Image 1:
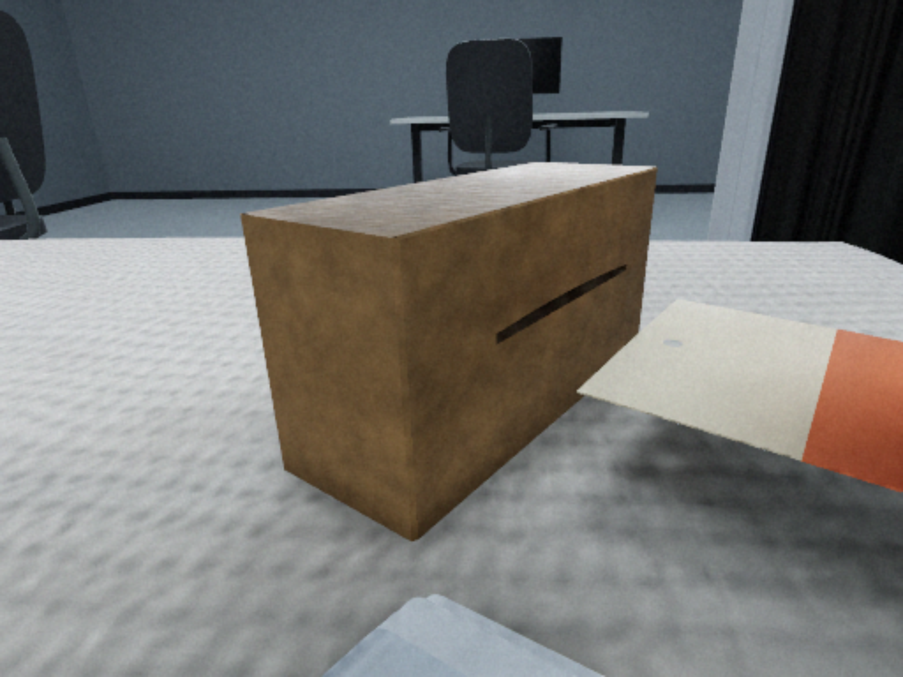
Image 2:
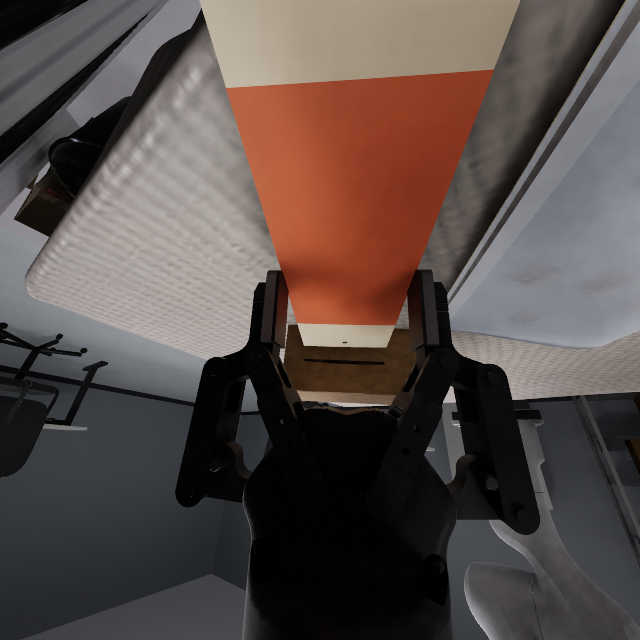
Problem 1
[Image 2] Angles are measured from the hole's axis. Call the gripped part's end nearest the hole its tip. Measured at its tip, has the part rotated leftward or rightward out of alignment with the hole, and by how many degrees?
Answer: Rightward, 2.1°
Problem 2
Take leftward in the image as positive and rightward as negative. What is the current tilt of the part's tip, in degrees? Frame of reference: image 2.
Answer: -2.1°
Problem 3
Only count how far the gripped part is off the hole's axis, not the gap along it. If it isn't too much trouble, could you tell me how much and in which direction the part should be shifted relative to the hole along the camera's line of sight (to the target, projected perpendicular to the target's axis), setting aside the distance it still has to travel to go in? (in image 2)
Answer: 7.6 mm toward the camera
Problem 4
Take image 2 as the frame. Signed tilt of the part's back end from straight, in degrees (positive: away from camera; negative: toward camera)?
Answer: +1.7°
